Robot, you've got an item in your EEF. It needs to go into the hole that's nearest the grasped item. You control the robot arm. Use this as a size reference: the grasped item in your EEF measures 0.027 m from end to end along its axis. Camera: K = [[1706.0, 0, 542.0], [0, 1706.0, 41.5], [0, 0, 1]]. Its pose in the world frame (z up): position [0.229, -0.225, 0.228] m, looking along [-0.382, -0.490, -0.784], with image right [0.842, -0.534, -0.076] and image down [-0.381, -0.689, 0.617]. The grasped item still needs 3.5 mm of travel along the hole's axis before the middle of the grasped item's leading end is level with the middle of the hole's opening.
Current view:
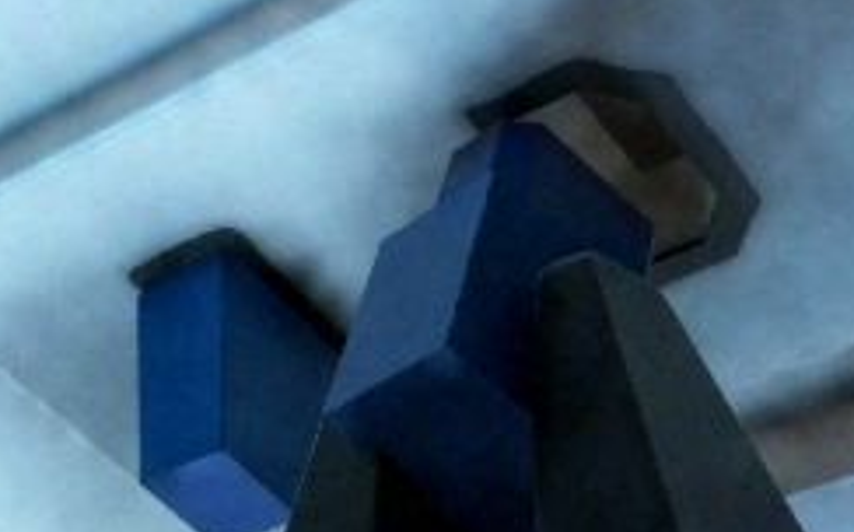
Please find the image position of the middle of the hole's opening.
(629, 176)

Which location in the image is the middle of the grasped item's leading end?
(562, 197)

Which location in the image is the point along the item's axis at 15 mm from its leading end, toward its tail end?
(529, 342)

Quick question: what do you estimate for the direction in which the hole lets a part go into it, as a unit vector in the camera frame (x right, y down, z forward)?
[0.08, -0.62, 0.78]

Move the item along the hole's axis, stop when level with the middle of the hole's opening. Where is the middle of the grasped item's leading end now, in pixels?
(565, 166)

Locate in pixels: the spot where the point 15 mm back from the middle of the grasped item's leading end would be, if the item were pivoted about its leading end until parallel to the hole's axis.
(547, 346)

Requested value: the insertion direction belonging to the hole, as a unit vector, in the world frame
[0.00, 0.00, -1.00]

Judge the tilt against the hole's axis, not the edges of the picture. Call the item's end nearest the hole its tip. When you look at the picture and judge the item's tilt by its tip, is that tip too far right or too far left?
The tip is too far right.

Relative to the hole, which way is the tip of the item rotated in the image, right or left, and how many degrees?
Right, 5.0 degrees

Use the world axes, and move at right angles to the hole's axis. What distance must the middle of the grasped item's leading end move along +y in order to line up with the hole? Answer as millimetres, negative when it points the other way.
-3.2

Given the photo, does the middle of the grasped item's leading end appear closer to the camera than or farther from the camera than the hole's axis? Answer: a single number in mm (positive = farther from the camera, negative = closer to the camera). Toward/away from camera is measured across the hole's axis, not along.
-0.4

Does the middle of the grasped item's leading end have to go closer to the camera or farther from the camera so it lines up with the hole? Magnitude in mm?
0.4 mm farther

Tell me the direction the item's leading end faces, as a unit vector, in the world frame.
[0.06, -0.06, -1.00]
